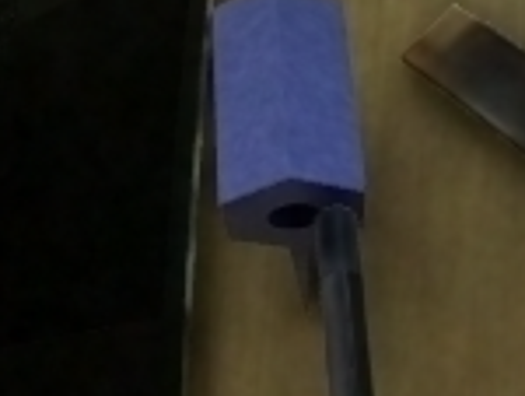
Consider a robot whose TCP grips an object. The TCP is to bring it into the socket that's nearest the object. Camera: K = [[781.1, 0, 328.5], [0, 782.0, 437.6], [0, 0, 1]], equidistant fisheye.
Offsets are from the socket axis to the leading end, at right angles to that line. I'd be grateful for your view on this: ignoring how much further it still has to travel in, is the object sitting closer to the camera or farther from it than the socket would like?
closer
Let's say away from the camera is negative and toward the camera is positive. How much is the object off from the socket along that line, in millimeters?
+2.7 mm
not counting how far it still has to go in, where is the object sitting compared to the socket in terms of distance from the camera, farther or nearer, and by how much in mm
nearer, 2.7 mm
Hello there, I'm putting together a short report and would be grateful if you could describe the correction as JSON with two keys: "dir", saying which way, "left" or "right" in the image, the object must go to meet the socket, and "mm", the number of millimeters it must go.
{"dir": "left", "mm": 8.7}
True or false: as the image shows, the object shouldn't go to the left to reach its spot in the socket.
False
